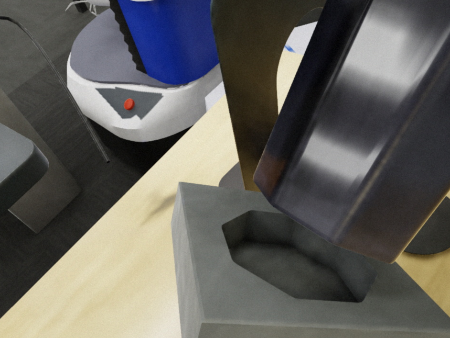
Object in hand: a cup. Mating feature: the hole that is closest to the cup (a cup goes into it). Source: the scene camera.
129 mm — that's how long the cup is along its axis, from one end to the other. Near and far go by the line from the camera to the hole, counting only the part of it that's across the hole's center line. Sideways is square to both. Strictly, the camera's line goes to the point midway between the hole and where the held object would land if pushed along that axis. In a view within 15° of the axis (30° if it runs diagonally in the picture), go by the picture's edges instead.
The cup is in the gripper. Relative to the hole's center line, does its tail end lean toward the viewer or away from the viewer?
away
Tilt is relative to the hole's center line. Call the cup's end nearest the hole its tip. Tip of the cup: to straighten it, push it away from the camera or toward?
Away
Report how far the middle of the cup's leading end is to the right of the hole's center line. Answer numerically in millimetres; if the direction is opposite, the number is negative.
+4.5
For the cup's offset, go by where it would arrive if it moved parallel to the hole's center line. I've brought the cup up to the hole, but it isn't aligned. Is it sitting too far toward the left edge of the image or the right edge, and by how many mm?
The right edge, 4.5 mm
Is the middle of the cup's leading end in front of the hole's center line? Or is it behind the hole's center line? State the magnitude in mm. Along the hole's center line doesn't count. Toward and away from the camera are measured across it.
0.9 mm in front
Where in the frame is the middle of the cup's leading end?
(323, 216)
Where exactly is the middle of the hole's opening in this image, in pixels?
(297, 248)
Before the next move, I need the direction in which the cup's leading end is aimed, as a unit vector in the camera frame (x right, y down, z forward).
[-0.41, 0.87, 0.27]
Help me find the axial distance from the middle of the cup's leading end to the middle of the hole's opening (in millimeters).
16.2
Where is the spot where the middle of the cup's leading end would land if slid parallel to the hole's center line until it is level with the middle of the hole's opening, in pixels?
(309, 254)
